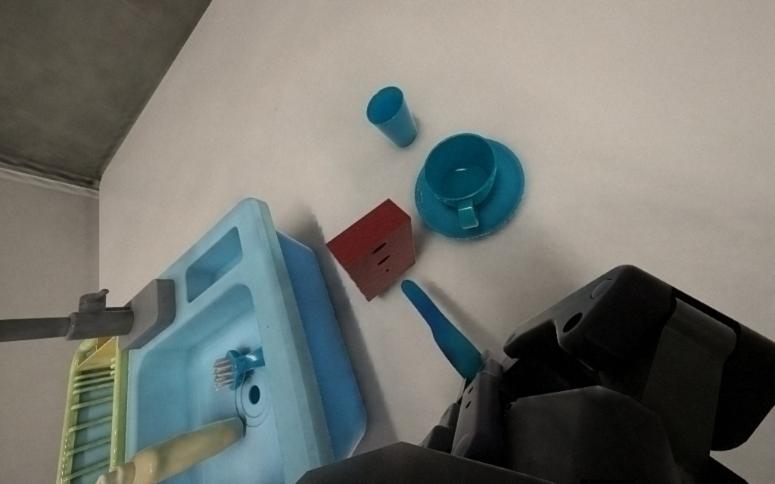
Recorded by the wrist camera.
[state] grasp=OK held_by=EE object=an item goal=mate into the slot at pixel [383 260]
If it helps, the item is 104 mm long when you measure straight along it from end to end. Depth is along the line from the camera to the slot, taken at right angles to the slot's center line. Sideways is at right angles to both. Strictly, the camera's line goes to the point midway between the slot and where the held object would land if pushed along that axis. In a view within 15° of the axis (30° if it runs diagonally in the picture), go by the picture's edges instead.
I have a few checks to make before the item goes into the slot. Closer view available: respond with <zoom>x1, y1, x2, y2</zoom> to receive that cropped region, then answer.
<zoom>340, 230, 440, 330</zoom>
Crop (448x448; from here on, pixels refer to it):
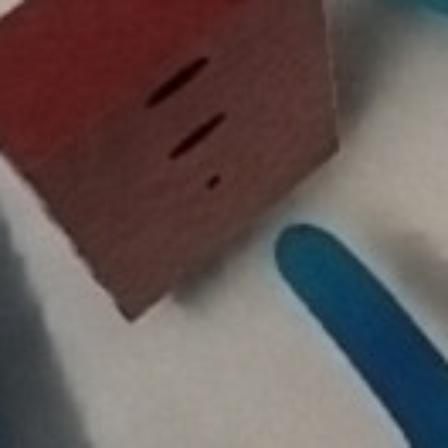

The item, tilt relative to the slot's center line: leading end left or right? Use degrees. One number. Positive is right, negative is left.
2

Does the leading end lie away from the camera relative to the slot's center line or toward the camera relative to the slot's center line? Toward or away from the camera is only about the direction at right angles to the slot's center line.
Away

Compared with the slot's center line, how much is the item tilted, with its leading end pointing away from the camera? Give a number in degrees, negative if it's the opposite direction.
21

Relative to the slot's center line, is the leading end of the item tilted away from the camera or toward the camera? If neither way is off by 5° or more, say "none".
Away
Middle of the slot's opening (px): (197, 136)
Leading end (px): (287, 231)
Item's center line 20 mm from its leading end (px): (348, 304)
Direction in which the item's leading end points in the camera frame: [-0.45, -0.47, 0.76]
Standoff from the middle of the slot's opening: 21.1 mm
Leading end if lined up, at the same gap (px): (274, 218)
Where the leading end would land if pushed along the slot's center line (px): (213, 152)
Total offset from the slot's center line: 9.6 mm
